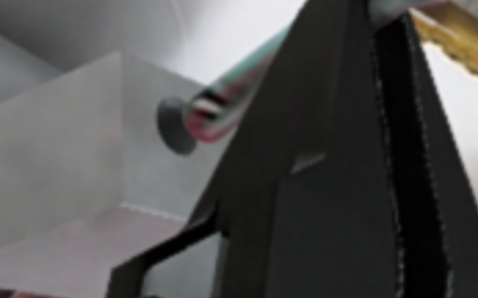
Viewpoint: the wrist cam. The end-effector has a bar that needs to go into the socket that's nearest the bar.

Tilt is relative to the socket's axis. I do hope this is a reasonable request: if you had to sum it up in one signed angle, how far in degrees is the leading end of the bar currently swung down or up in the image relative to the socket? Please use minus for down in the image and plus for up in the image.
-11°

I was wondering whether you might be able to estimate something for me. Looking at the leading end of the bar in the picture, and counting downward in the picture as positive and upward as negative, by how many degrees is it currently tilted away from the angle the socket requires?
+11°

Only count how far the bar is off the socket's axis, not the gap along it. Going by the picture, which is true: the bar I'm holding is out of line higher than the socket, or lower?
lower

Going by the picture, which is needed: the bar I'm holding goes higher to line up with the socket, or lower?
higher

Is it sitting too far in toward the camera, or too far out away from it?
Too far in toward the camera

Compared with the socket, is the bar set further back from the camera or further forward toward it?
Further forward
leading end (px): (198, 123)
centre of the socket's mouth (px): (177, 125)
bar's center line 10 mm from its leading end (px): (260, 80)
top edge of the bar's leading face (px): (185, 101)
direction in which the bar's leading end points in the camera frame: [-0.72, 0.54, 0.44]
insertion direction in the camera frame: [-0.81, 0.37, 0.45]
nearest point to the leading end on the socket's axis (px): (213, 111)
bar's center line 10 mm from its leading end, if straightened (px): (268, 96)
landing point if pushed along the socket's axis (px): (161, 138)
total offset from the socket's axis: 0.004 m
